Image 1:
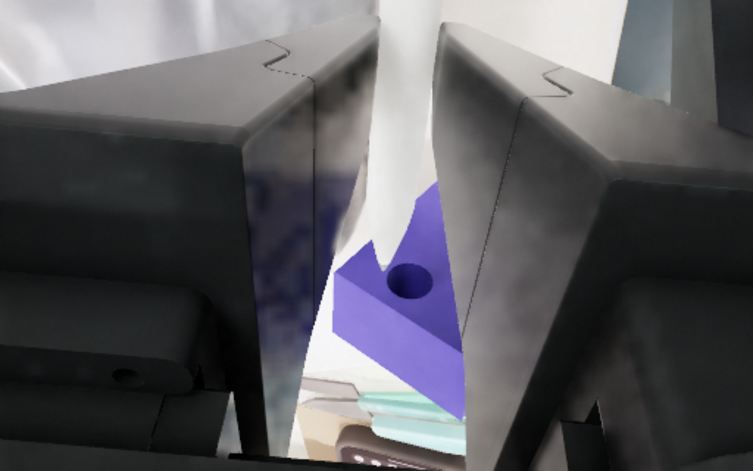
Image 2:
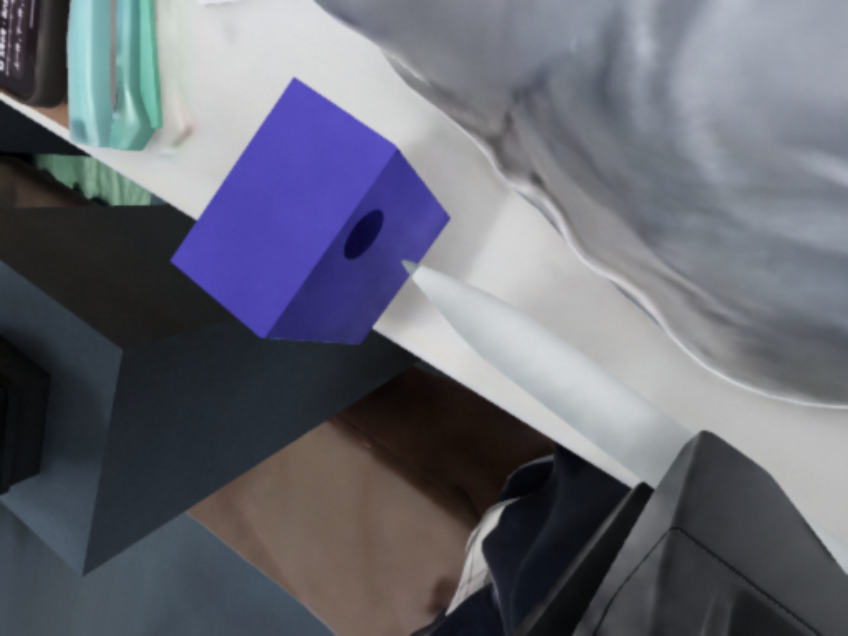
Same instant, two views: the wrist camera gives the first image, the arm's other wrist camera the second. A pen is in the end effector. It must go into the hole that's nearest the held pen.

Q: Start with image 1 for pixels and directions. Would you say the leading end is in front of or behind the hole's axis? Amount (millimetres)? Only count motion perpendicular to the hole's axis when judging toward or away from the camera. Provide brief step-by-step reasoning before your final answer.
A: Image 1: leading end at (383,270), hole at (409,280)
Image 2: leading end at (402,260), hole at (364,235)
Let g be the gap along the axis, d the offset away from image 1's camera, and s the offset to the right in image 1
s ≈ -6.7 mm
In image 1 it looks 1.5 mm out along the axis: 0.65 g + 0.76 d + 0.02 s = 1.5
In image 2 it looks 8.0 mm out along the axis: 0.91 g + 0.34 d + 0.22 s = 8.0
Solving: g = 14.1 mm, d = -9.9 mm
Answer: 9.9 mm in front
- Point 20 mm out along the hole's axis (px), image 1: (417,225)
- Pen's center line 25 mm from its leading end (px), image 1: (391,190)
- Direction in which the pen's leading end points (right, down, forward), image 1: [-0.06, 0.69, 0.72]
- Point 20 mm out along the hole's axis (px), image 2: (441,292)
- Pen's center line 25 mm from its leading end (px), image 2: (518,347)
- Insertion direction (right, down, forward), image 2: [-0.77, -0.59, 0.23]
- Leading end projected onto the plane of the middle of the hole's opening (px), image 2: (343,217)
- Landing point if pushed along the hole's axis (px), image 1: (379,307)
